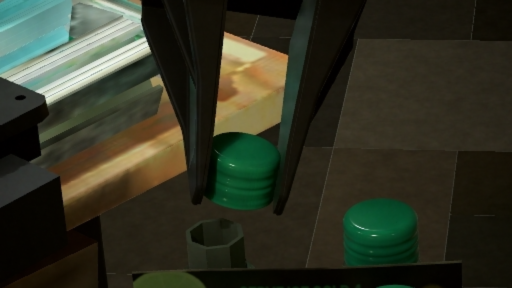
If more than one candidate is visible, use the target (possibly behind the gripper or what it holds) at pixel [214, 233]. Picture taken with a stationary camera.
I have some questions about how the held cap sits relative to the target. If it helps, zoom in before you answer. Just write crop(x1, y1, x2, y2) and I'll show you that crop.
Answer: crop(140, 108, 320, 288)
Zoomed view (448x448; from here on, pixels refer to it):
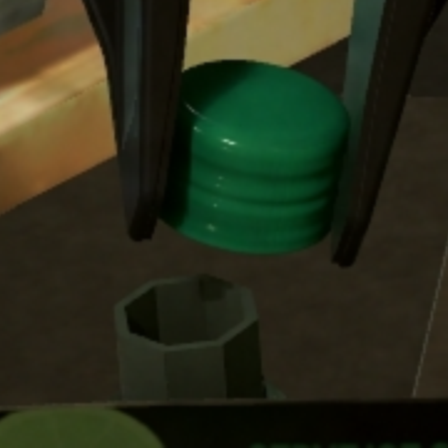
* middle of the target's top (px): (185, 312)
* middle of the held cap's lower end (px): (239, 207)
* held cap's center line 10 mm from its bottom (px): (251, 141)
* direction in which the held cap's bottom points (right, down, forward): [-0.17, 0.88, 0.45]
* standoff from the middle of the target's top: 15.8 mm
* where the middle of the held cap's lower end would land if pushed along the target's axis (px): (246, 307)
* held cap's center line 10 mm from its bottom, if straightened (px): (234, 142)

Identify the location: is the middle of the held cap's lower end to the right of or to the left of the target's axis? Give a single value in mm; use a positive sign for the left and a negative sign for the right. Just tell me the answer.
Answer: -8.3

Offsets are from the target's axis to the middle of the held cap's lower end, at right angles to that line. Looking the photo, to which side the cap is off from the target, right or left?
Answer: Right

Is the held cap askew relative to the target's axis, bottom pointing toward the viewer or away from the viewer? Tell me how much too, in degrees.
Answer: 0.9° toward

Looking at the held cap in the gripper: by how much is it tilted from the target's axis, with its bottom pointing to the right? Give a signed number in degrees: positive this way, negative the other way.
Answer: -13.6

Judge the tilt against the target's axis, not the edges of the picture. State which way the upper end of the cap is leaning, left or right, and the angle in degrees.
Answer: Right, 13.6 degrees
